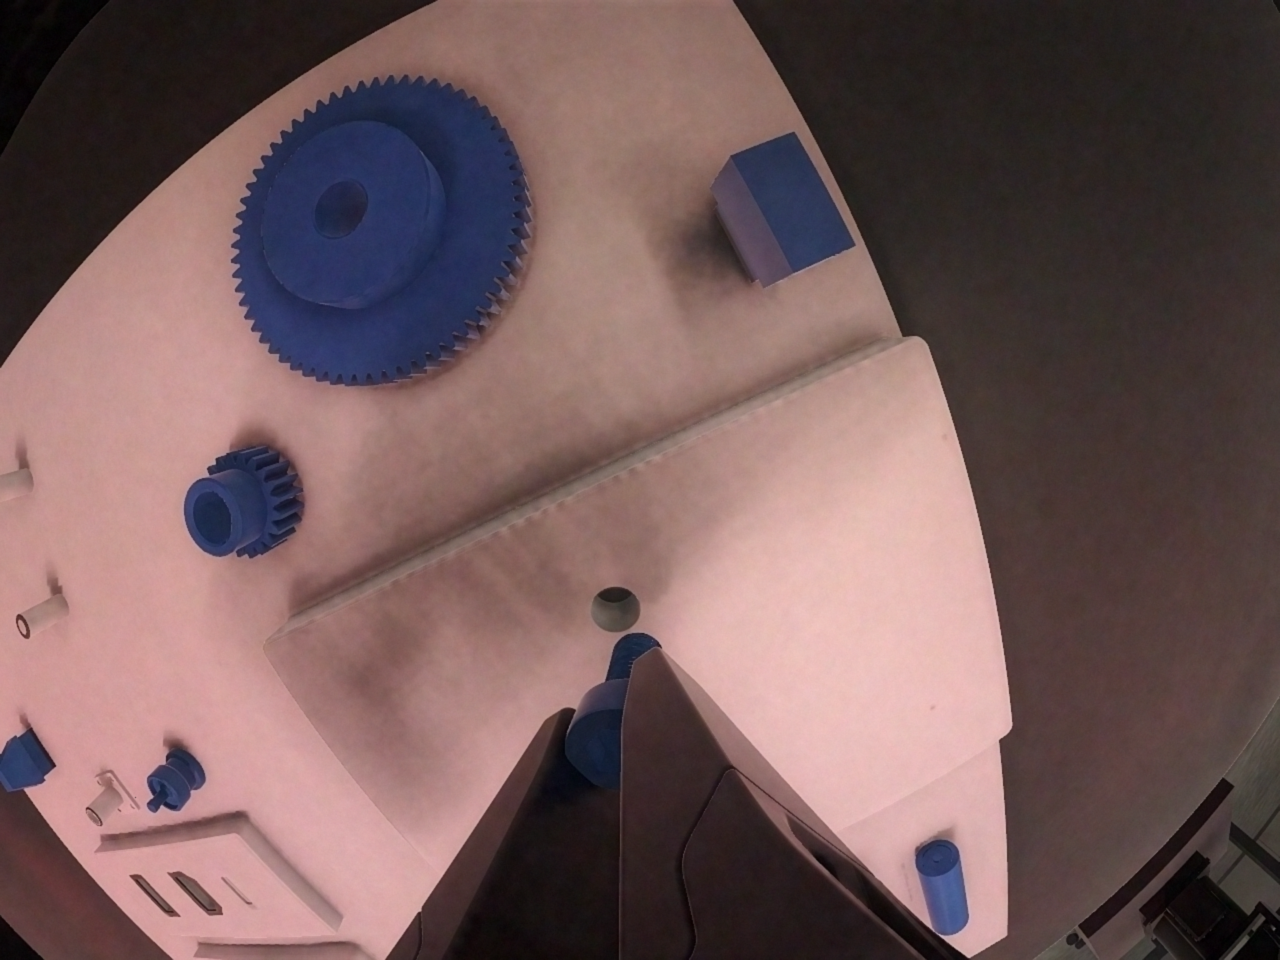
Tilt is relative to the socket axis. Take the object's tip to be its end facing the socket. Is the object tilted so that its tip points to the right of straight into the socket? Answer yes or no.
yes
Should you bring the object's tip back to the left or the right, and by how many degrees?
The left, 8°
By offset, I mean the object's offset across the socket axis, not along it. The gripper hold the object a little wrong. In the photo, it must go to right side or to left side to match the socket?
Left side
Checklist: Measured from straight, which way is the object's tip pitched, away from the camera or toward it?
The tip is pitched 3° away from the camera.
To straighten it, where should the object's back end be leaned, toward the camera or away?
It should be leaned away from the camera.
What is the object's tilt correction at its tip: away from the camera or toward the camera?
The tip needs 3° toward the camera.
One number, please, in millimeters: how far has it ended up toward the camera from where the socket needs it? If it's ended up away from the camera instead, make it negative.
-3 mm
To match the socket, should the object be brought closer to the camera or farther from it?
Closer
